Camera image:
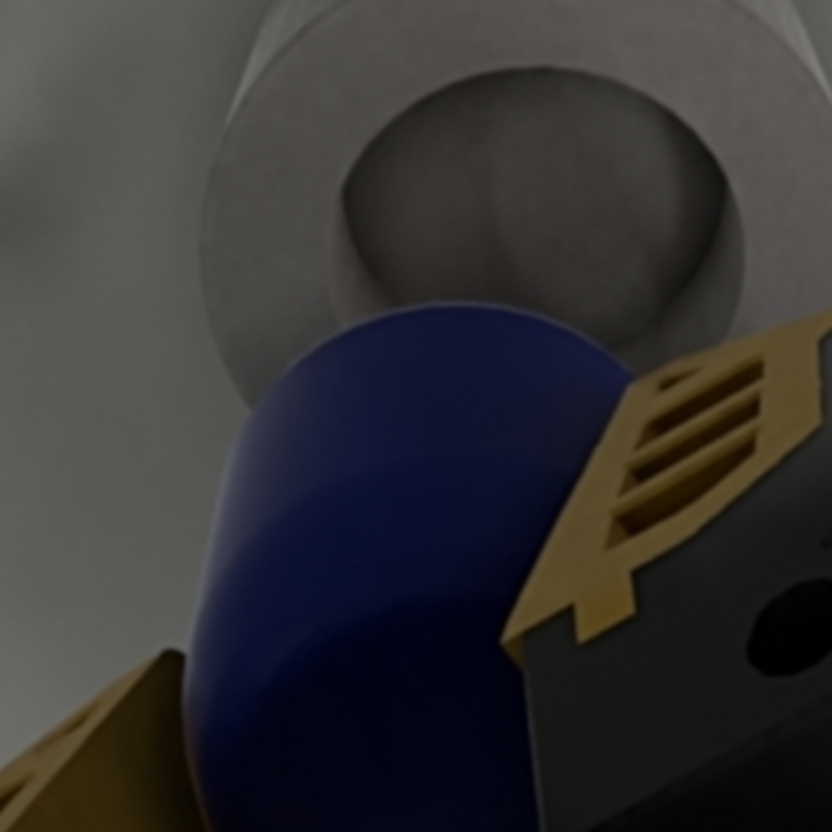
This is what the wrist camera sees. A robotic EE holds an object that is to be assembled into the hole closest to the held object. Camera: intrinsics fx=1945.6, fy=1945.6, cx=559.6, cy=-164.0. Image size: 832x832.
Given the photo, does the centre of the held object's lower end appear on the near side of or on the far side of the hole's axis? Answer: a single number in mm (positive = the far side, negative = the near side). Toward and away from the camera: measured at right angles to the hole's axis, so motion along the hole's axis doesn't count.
11.7
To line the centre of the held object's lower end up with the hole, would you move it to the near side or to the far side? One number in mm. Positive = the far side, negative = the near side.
-11.7
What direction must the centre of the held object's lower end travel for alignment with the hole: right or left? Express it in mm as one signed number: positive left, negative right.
-7.6
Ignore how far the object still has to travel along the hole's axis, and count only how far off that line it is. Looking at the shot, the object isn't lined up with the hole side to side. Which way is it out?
Left
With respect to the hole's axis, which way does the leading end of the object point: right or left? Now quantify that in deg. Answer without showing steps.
2° left
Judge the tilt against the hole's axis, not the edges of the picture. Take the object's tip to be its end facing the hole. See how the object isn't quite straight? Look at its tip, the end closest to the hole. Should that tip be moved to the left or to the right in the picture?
Right
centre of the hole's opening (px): (535, 262)
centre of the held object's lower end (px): (455, 502)
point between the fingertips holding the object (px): (453, 578)
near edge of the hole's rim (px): (540, 65)
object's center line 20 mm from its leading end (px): (455, 640)
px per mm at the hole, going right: 9.4
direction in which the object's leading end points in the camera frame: [-0.05, -0.25, 0.97]
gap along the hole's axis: 26.0 mm
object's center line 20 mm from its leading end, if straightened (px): (448, 640)
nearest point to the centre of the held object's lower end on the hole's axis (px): (538, 392)
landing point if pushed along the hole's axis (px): (463, 360)
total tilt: 2°
